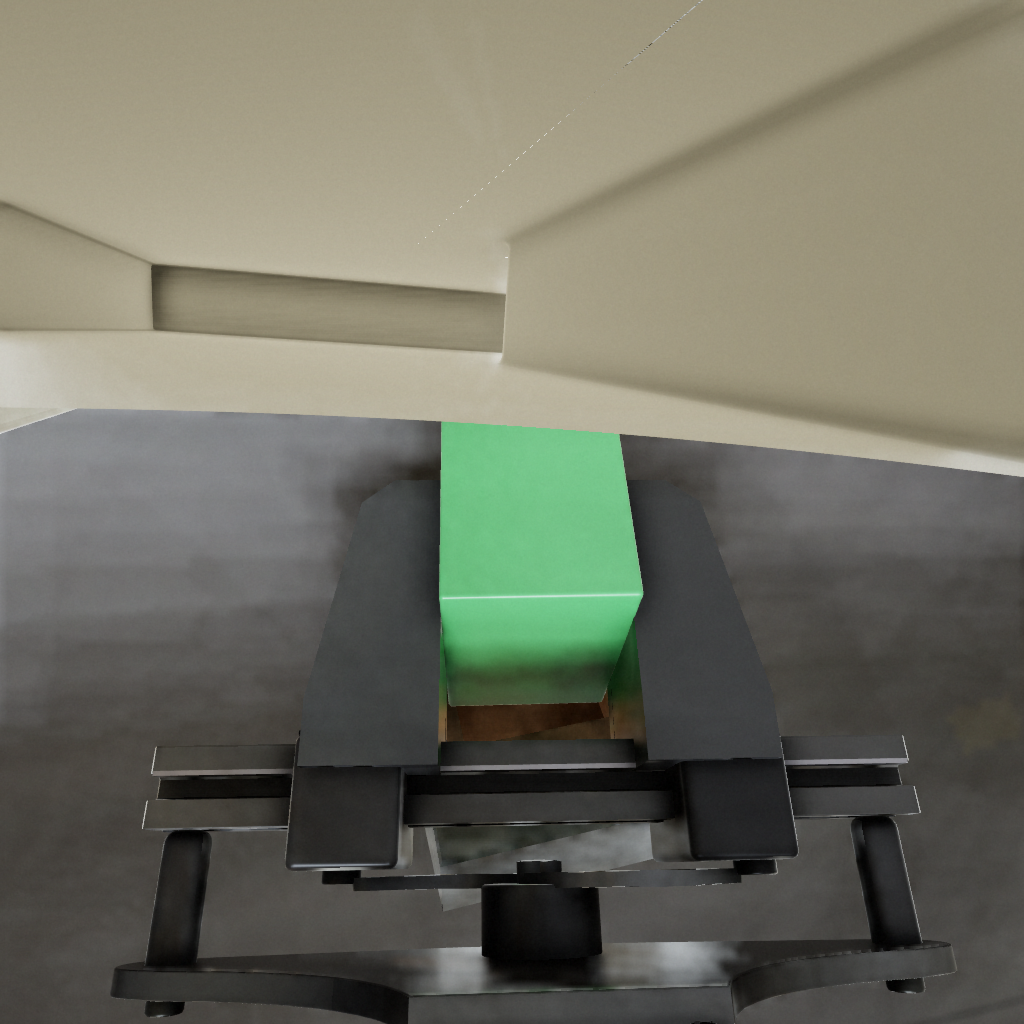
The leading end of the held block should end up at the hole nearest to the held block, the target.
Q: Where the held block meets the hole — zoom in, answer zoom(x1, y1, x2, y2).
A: zoom(190, 380, 700, 890)
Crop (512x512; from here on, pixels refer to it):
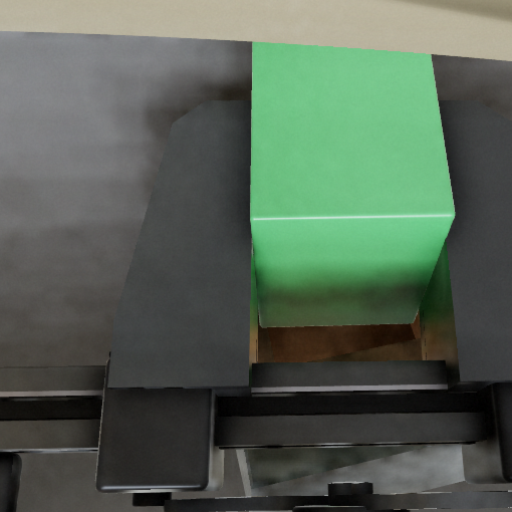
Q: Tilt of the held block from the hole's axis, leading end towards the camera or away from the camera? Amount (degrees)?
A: 8 degrees away
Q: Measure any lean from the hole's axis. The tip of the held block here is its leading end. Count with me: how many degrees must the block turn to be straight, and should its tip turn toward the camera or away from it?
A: 8 degrees, toward the camera.
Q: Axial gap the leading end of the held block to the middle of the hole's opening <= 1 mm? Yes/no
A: no
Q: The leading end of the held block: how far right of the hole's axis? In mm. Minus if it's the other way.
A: -0.1
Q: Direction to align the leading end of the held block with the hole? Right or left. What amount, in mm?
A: 0.1 mm right
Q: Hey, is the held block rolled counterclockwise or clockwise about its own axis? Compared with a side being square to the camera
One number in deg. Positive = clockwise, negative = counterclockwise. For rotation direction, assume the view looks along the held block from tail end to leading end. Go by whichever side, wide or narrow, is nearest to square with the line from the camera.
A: -8
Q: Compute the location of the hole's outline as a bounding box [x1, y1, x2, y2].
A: [235, 160, 437, 368]
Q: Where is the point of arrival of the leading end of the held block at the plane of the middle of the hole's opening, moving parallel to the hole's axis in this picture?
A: [328, 263]
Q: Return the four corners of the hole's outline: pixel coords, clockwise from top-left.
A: [235, 182], [372, 160], [437, 334], [276, 368]
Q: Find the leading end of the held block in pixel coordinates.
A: [332, 223]
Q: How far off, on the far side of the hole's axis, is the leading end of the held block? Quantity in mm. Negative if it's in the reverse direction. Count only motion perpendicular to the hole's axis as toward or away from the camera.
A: -2.4
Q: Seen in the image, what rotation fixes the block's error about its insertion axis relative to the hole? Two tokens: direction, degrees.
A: anticlockwise 11
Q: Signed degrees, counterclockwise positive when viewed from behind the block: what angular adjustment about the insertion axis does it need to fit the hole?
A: +11
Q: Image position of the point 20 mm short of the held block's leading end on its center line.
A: [338, 165]
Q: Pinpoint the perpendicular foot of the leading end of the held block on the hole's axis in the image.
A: [333, 212]
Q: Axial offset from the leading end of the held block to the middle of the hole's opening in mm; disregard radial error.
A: 13.1 mm
